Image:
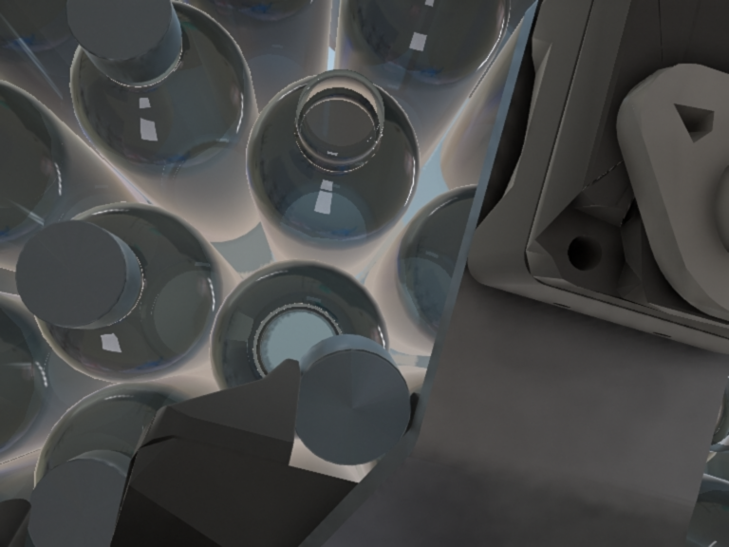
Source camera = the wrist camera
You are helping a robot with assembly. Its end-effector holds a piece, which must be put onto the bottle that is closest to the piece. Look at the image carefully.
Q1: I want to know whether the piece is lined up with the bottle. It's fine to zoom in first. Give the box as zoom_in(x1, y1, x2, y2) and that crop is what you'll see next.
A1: zoom_in(230, 207, 570, 547)
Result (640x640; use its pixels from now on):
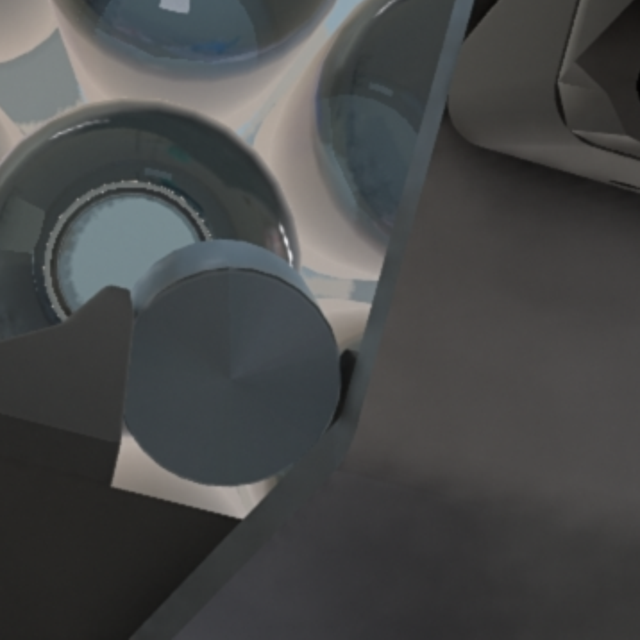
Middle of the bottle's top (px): x=129, y=267
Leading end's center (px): x=220, y=341
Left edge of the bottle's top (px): x=42, y=267
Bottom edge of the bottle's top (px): x=128, y=354
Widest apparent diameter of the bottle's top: 173 px
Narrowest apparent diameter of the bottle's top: 170 px
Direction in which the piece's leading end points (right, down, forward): [-0.10, -0.13, 0.99]
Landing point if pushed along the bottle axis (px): x=215, y=336
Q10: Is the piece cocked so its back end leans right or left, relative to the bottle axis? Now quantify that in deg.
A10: Right, 1°
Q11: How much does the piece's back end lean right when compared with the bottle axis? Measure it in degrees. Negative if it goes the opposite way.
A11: 1
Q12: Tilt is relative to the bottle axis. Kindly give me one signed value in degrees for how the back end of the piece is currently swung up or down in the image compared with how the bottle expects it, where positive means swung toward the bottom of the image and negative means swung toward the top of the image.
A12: +13°
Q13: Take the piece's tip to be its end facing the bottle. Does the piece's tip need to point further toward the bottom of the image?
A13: Yes
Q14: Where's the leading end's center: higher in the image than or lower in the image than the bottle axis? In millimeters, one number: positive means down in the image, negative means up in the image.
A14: 10
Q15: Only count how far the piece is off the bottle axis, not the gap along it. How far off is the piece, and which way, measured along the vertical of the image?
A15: 10 mm toward the bottom
